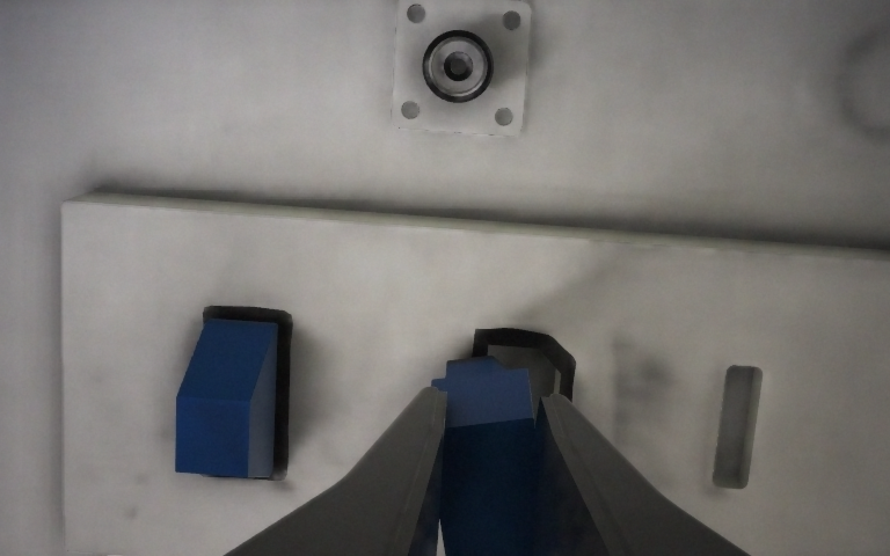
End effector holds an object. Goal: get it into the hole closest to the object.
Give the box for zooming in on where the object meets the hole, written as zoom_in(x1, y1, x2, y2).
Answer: zoom_in(300, 246, 610, 556)
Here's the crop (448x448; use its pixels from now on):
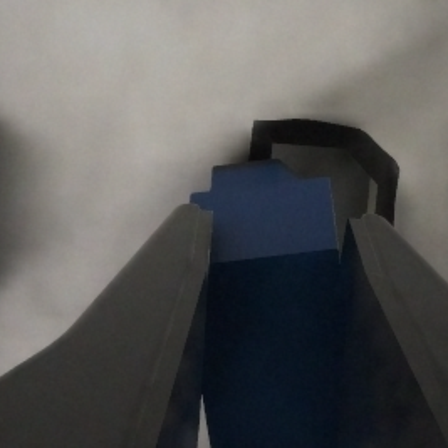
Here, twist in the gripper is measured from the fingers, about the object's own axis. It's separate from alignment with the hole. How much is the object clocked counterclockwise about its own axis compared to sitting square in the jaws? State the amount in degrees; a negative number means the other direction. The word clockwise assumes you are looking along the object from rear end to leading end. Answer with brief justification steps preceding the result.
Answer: Across its leading end, its midline runs from (225, 255) to (324, 243)
Square in the fingers, that would run from (225, 246) to (324, 252)
So it's rolled about 11° counterclockwise
Answer: 11
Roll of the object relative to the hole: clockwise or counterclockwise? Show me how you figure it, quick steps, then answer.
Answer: Across its leading end, its midline runs from (225, 255) to (324, 243)
Matched to the hole, that would run from (225, 245) to (324, 253)
So it's rolled about 12° counterclockwise
Answer: counterclockwise
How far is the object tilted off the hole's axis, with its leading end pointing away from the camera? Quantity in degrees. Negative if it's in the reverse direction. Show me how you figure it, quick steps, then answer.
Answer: Leading end at (275, 249)
20 mm back along its center line: (277, 352)
If it were straight, that would be at (277, 336)
The difference has a component of 16.5 px farther from the camera
At about 11.97 px/mm, that's 16.5 / 11.97 = 1.4 mm
Its rear end leans asin(1.4 / 20) = 4° that way, so its leading end points closer to the camera
Answer: -4
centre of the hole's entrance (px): (318, 243)
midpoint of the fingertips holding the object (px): (267, 246)
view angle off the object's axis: 24°
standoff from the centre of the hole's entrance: 1.9 mm
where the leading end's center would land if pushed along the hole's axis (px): (274, 242)
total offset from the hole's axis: 4.0 mm
